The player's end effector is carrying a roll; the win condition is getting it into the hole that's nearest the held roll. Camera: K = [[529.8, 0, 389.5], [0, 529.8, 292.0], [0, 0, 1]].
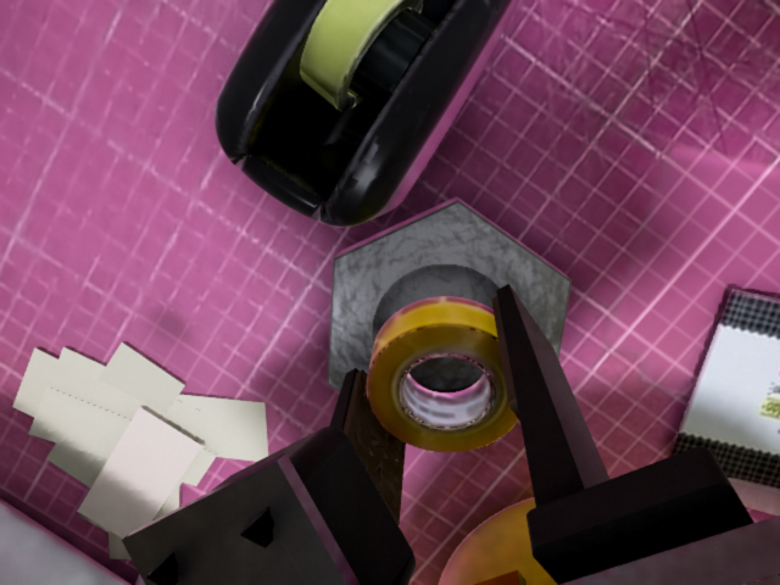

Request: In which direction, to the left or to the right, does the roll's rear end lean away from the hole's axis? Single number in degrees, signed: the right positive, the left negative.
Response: -1.2

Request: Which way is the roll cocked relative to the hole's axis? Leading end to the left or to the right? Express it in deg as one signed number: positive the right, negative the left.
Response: 1.2

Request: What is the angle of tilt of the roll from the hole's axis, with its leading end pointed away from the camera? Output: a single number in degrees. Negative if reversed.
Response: -14.1

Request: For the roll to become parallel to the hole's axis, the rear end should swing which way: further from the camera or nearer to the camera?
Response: Nearer

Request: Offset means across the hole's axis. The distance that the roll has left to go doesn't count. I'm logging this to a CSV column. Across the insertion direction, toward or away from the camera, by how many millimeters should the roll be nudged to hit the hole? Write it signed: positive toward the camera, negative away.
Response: 3.6

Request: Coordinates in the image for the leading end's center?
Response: (445, 360)

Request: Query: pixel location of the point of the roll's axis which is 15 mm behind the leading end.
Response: (446, 391)

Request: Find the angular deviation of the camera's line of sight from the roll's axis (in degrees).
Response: 35.5°

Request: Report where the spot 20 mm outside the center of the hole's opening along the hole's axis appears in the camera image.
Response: (444, 356)

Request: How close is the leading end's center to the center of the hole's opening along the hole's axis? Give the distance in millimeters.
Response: 13.7 mm

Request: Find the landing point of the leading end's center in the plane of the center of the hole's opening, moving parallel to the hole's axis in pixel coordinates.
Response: (445, 345)

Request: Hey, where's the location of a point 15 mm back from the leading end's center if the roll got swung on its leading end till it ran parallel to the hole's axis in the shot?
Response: (446, 380)
